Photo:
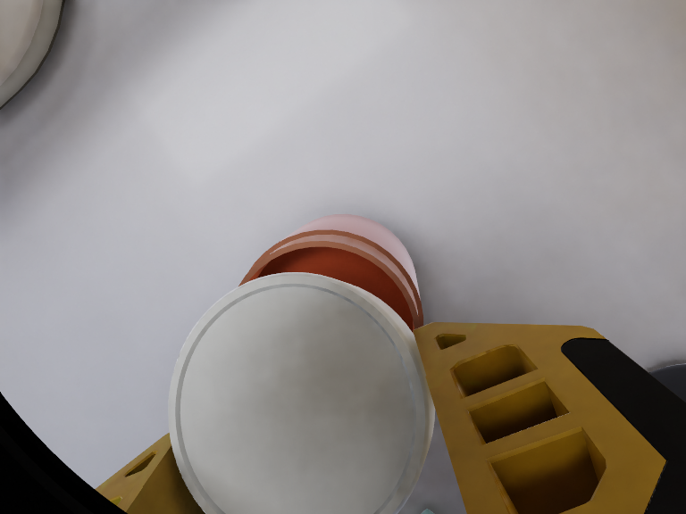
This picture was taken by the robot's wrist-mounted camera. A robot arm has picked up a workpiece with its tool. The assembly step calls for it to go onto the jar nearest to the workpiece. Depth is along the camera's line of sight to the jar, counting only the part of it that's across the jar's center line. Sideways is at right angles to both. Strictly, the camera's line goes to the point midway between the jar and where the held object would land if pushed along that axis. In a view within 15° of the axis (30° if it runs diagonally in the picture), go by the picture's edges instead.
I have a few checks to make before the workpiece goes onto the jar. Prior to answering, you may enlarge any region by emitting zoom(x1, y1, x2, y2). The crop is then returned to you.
zoom(80, 124, 470, 514)
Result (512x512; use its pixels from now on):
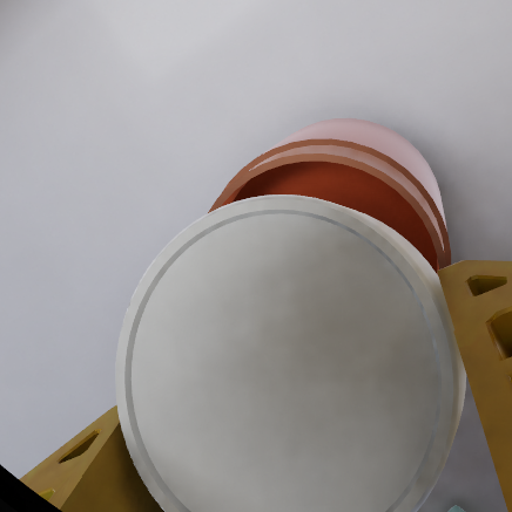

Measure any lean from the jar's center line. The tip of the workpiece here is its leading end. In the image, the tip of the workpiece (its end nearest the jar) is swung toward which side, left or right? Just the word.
right

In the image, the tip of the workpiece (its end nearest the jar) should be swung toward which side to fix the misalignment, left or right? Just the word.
left

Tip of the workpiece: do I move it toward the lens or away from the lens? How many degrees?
Toward the lens, 14°

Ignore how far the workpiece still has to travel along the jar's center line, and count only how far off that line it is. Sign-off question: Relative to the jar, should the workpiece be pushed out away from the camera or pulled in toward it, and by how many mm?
In toward the camera, 9.2 mm

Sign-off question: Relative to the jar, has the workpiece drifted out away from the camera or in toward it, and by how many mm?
Out away from the camera, 9.2 mm
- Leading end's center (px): (304, 361)
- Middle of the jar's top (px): (317, 280)
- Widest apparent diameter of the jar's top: 258 px
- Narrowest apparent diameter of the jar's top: 241 px
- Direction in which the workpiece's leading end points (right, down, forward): [0.25, 0.13, 0.96]
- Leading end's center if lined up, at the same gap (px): (305, 308)
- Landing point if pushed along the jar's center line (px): (316, 328)
